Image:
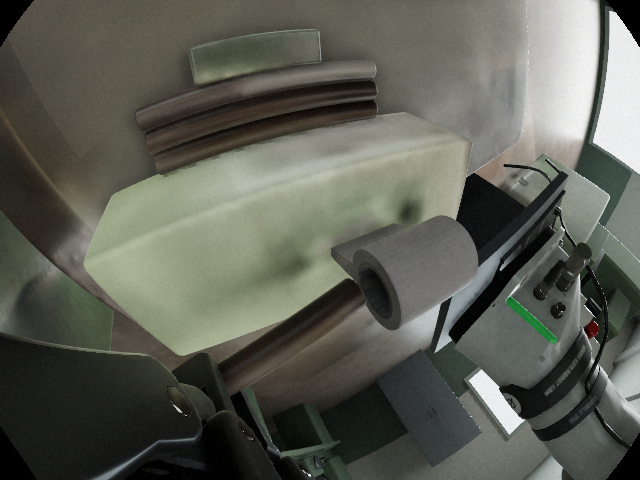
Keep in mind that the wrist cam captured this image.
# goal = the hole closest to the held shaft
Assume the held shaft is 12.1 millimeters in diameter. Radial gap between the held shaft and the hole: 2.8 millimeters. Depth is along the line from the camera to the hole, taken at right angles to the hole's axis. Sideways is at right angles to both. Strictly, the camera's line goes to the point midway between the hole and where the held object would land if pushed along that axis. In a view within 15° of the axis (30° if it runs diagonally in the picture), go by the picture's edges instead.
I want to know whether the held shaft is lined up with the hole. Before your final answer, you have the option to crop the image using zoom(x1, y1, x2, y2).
zoom(210, 180, 420, 390)
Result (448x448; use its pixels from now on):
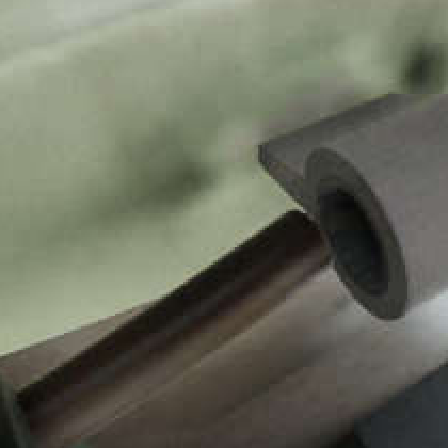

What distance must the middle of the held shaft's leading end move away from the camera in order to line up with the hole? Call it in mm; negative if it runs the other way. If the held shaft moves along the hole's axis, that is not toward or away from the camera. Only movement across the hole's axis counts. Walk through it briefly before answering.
Leading end at (313,235), hole at (351,236)
Gap along the axis ≈ 3.2 mm
Pushed straight in, it lands at (329,228)
Its miss has a component of 16.0 px further from the camera
Scale that way ≈ 2.16 px/mm
Offset = 16.0 / 2.16 = 7.4 mm
Answer: -7.4

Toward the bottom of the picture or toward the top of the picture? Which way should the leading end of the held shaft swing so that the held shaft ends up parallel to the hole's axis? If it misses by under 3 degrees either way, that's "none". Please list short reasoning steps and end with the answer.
Leading end at (313,235)
50 mm back along its center line: (62,407)
If it were straight, that would be at (31,349)
The difference has a component of 64.5 px toward the bottom of the picture
At about 6.27 px/mm, that's 64.5 / 6.27 = 10.3 mm
Its rear end leans asin(10.3 / 50) = 12° that way, so its leading end points toward the top of the picture
Answer: Down

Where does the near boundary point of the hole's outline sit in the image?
(372,227)

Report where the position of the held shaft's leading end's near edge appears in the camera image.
(323,229)

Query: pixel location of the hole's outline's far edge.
(333,244)

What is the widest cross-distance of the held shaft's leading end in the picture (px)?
71 px

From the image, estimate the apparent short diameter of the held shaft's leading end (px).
22 px

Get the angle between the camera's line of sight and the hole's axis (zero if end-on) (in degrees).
68 degrees

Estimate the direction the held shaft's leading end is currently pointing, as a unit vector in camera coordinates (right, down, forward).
[0.80, -0.51, 0.30]
